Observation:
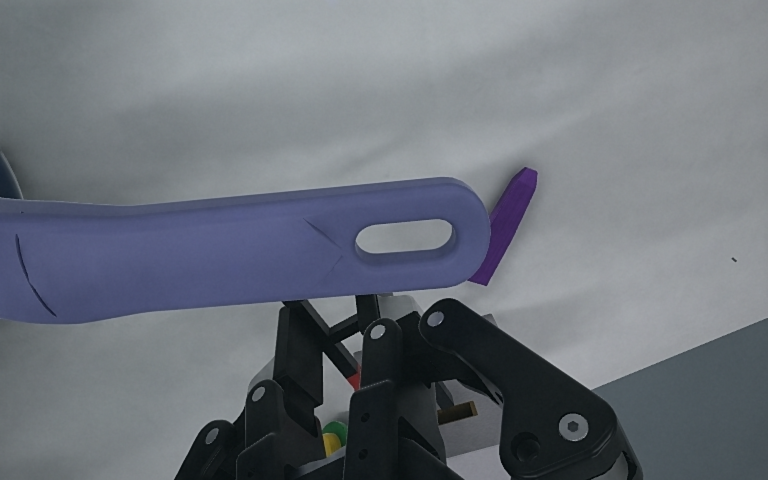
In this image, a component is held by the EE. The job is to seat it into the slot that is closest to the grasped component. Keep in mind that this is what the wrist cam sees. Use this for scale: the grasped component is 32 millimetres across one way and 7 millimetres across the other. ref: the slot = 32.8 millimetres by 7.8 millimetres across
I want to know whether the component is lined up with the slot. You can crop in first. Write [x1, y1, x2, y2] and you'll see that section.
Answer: [240, 200, 520, 480]
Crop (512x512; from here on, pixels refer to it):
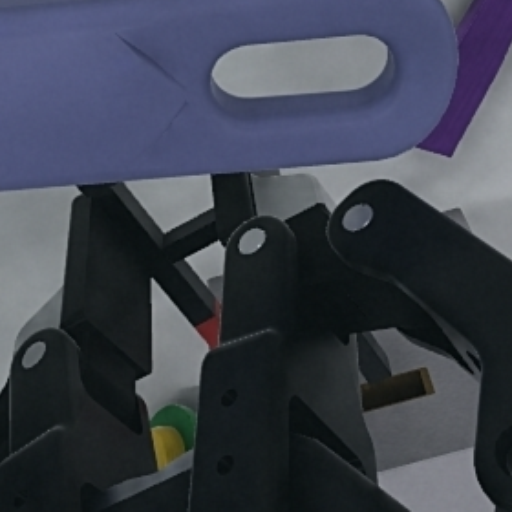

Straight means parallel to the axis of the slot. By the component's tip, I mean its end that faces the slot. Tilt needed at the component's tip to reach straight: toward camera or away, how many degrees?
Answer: Away, 4°

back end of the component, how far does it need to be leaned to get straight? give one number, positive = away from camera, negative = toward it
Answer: -4°

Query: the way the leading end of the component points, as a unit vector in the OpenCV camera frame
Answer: [0.51, 0.77, 0.38]

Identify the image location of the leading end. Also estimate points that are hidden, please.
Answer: (333, 392)

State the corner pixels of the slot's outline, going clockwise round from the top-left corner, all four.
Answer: (296, 403), (419, 369), (427, 394), (299, 428)

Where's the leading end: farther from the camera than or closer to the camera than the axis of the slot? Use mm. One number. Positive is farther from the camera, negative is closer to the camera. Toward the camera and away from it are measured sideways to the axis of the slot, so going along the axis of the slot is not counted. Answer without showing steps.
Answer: -0.2

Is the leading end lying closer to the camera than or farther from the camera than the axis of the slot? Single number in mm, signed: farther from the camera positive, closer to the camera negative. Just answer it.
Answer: -0.2

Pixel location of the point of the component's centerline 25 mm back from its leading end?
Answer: (282, 327)

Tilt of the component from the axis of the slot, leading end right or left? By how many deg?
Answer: 14° right

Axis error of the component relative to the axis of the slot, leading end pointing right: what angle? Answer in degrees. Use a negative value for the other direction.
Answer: 14

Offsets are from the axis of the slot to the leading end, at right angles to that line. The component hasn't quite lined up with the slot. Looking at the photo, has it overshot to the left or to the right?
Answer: It has overshot to the left.

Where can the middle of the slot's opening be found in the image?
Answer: (360, 399)

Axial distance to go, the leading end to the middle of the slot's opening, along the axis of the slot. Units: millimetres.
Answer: 5.6 mm

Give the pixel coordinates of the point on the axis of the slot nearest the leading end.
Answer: (355, 383)

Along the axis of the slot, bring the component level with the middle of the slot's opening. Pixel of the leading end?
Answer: (338, 407)

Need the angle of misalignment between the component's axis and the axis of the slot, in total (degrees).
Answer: 14
